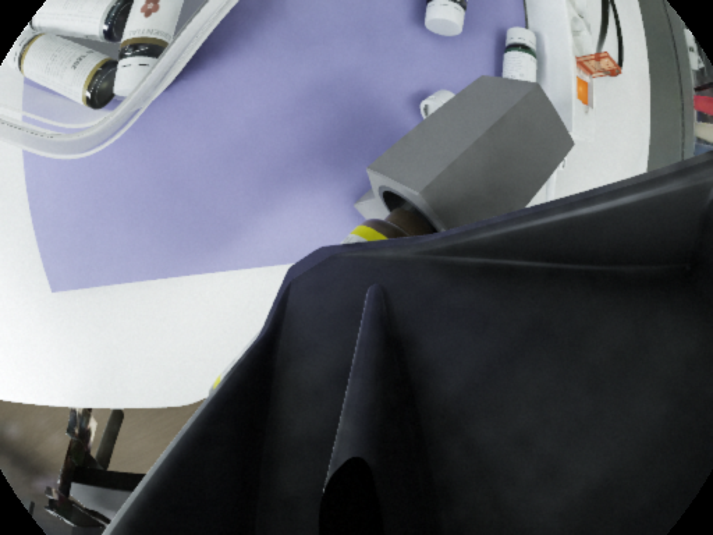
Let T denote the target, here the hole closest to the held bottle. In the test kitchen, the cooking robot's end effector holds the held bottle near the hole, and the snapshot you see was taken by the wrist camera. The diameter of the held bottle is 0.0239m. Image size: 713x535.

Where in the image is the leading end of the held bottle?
(414, 229)
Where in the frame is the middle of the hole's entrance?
(416, 227)
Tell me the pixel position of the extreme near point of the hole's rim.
(426, 218)
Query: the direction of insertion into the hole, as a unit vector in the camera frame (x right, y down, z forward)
[0.72, -0.69, -0.01]
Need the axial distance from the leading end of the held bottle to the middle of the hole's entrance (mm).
2 mm
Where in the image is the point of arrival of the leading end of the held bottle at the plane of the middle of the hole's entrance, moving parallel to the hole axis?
(420, 224)
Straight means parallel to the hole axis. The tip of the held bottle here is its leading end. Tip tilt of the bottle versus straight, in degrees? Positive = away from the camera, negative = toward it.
+10°
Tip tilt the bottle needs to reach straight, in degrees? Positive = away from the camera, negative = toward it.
-10°
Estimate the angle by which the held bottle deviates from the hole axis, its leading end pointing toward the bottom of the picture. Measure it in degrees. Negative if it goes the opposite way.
-4
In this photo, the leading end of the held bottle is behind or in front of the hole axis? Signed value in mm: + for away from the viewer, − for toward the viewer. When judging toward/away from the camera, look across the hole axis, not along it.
-6
